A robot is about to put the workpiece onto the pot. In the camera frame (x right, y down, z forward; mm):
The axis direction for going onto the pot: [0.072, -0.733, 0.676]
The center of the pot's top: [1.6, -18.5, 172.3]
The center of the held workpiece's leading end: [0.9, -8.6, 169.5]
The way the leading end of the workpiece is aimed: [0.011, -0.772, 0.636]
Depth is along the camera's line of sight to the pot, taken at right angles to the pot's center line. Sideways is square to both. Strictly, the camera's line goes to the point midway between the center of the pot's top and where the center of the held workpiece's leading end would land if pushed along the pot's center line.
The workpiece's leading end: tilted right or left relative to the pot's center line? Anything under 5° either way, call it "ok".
ok
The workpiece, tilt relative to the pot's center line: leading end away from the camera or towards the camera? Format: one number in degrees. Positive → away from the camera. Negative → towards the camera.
-3
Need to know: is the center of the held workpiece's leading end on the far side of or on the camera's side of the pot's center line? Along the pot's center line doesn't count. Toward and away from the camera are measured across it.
Far side
